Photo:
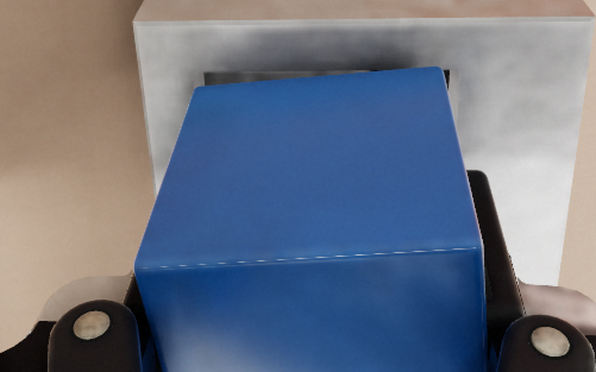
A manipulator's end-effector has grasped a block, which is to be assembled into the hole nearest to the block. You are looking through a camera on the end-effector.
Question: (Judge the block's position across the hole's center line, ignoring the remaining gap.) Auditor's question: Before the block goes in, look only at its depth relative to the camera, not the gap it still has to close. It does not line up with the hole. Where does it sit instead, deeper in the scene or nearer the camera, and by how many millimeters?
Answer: Nearer the camera, 3.3 mm
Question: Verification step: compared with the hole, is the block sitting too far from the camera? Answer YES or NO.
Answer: NO
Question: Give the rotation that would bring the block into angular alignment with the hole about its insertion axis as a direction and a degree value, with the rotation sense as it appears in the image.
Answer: clockwise 5.9 deg
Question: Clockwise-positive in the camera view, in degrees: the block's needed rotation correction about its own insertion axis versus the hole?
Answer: 5.9°
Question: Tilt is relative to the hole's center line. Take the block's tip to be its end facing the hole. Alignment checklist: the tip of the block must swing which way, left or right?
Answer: left
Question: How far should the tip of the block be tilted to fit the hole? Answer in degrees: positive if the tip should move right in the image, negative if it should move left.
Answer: -1.6°
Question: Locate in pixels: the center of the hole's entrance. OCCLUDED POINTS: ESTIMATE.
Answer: (327, 180)
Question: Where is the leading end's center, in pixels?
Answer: (330, 175)
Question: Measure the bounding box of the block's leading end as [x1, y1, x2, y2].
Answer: [192, 62, 455, 272]
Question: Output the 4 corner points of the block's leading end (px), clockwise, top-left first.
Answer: (192, 83), (442, 62), (455, 258), (233, 272)
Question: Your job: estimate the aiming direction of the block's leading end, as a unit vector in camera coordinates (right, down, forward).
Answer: [0.05, -0.41, 0.91]
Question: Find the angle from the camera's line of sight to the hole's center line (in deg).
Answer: 37.3
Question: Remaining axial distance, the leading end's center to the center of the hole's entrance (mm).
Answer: 2.7 mm
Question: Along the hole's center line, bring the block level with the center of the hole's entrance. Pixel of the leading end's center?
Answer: (330, 167)
